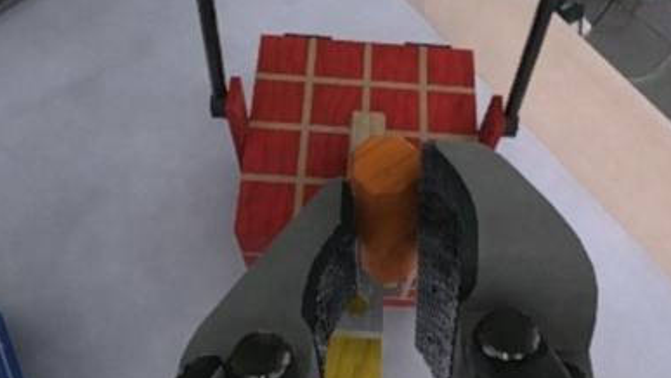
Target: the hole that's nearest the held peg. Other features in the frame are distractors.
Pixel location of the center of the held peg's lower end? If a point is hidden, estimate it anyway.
[390, 282]
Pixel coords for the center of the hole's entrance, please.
[356, 300]
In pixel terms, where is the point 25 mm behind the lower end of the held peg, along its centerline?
[388, 241]
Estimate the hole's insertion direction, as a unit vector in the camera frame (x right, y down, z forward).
[-0.08, 0.43, 0.90]
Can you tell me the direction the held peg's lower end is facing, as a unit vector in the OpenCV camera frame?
[0.02, 0.47, 0.88]
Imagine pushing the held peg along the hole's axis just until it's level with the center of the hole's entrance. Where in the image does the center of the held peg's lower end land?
[384, 300]
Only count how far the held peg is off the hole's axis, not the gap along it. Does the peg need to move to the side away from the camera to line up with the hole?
No
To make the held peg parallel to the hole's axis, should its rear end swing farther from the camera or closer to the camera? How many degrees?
1° closer
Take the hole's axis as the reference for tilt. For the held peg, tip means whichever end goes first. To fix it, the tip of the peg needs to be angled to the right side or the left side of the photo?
It needs to be angled to the left side.
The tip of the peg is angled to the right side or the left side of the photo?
It is angled to the right side.
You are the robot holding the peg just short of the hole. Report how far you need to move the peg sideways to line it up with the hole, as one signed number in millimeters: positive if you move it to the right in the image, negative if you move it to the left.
-8.2 mm
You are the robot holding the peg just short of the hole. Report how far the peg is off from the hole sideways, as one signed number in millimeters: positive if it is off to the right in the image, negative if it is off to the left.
+8.2 mm
